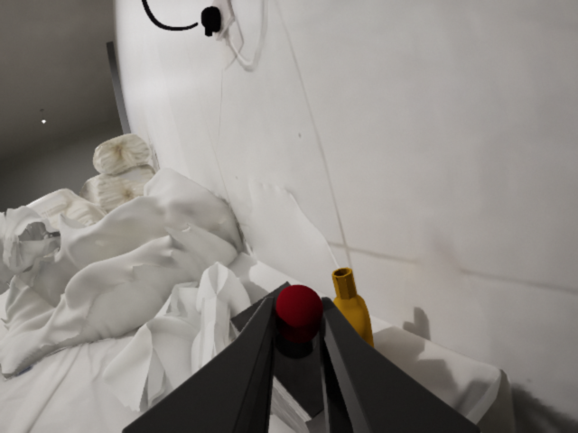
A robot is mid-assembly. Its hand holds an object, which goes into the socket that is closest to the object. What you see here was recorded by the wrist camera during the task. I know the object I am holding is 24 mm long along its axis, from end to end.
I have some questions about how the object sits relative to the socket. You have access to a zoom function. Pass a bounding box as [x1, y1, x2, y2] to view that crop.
[240, 270, 360, 390]
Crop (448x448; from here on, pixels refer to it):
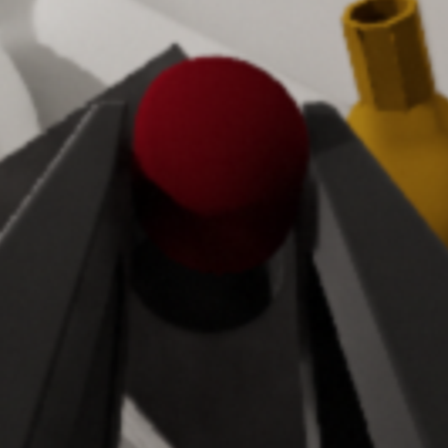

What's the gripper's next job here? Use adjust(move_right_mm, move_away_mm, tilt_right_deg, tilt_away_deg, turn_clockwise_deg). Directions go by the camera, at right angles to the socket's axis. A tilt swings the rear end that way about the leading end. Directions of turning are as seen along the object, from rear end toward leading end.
adjust(-0.3, -1.3, -4, 8, 0)

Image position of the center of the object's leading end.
x=213, y=193

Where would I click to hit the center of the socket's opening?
x=201, y=257

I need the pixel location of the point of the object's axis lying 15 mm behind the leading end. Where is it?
x=230, y=158

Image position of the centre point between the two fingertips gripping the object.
x=213, y=147

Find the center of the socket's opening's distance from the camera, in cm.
13.4 cm

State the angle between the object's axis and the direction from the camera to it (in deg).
14

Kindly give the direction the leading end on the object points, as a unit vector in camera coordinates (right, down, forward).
[-0.08, 0.55, 0.83]

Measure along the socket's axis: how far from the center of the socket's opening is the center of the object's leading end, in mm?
18.0 mm

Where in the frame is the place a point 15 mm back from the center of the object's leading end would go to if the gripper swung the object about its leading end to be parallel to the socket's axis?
x=222, y=136

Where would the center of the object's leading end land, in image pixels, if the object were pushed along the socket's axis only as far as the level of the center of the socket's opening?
x=205, y=247
